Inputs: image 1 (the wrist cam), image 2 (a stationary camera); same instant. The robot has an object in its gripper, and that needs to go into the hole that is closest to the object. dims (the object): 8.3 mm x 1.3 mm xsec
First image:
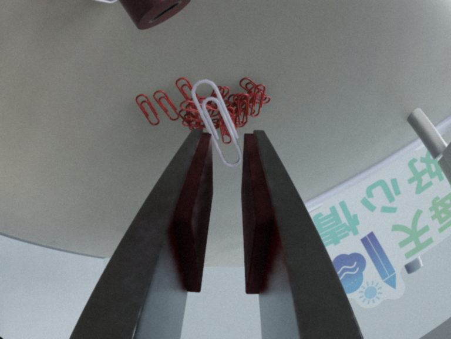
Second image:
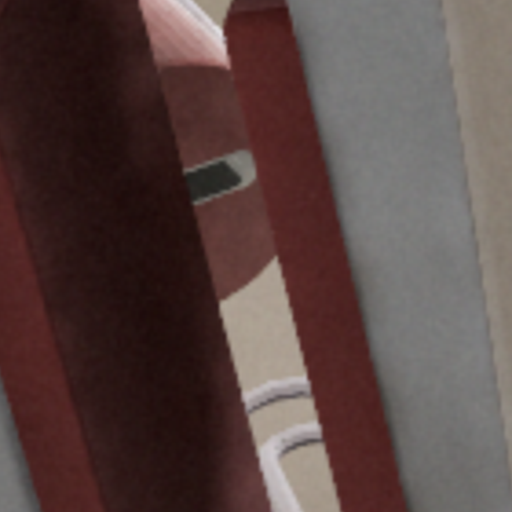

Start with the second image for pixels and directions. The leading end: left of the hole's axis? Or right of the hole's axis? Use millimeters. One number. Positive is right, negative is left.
-2.1

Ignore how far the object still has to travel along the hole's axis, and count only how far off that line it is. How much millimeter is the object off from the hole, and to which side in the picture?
2.1 mm to the left

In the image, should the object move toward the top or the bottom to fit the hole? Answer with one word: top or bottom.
top

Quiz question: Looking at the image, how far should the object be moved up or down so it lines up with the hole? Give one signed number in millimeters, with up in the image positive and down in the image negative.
+3.2 mm

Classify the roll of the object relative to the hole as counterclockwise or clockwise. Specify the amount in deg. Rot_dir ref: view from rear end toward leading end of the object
counterclockwise, 0.5°

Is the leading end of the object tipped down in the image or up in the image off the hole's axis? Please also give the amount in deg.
up, 1.0°

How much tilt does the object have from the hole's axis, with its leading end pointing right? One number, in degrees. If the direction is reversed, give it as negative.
7.2
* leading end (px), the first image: [199, 80]
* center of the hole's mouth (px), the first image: [164, 11]
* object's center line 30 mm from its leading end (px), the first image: [237, 165]
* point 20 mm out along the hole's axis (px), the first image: [201, 68]
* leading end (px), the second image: [269, 386]
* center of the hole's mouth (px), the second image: [178, 192]
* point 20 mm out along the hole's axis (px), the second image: [289, 314]
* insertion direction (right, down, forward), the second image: [-0.29, -0.40, 0.87]
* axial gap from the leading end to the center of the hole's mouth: 22.5 mm
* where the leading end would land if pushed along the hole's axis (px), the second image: [147, 242]
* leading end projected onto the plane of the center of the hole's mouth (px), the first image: [159, 18]
